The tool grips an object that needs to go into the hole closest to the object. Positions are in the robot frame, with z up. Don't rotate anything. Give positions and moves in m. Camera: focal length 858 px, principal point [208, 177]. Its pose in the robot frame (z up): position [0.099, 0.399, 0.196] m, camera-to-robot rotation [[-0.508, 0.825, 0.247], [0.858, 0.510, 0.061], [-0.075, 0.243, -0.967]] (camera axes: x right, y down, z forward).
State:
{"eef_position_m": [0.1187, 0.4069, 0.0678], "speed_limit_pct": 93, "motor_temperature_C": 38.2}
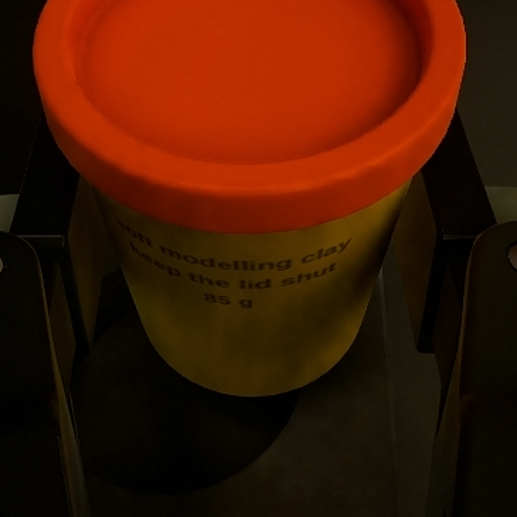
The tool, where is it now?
[0.1187, 0.4069, 0.0678]

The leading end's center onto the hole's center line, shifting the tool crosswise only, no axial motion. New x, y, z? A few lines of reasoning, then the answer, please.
Now at [0.1187, 0.4069, 0.0678]
Move by [0.0118, -0.0076, 0.0076]
x: 0.1187 + 0.0118 = 0.1305
y: 0.4069 - 0.0076 = 0.3993
z: 0.0678 + 0.0076 = 0.0754
So: [0.1305, 0.3993, 0.0754]

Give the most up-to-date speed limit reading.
93%

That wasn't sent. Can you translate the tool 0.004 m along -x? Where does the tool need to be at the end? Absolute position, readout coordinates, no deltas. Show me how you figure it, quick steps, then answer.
Now at [0.1187, 0.4069, 0.0678]
Move by [-0.0040, 0.0000, 0.0000]
x: 0.1187 - 0.0040 = 0.1147
y: 0.4069 + 0.0000 = 0.4069
z: 0.0678 + 0.0000 = 0.0678
So: [0.1147, 0.4069, 0.0678]
